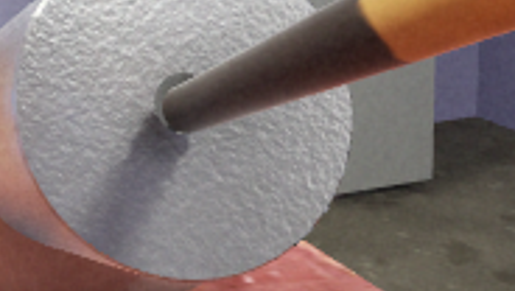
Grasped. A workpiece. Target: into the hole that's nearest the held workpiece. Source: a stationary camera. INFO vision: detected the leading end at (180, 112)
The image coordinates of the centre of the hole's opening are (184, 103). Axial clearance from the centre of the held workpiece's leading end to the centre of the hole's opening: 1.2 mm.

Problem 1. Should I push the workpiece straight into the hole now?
No. Swing the workpiece's tail end 6° toward the bottom of the picture and 4° to the near side, pivoting on its leading end. Move the workpiece 1.1 mm toward the top of the picture and 1.4 mm to the far side. Then push it straight in.
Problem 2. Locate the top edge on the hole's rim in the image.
(177, 72)
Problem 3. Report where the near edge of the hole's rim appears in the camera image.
(154, 108)
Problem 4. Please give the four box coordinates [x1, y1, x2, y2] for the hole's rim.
[154, 72, 215, 134]
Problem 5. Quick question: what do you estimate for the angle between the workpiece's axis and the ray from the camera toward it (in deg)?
25°
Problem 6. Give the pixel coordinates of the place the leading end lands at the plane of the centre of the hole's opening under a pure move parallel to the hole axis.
(177, 112)
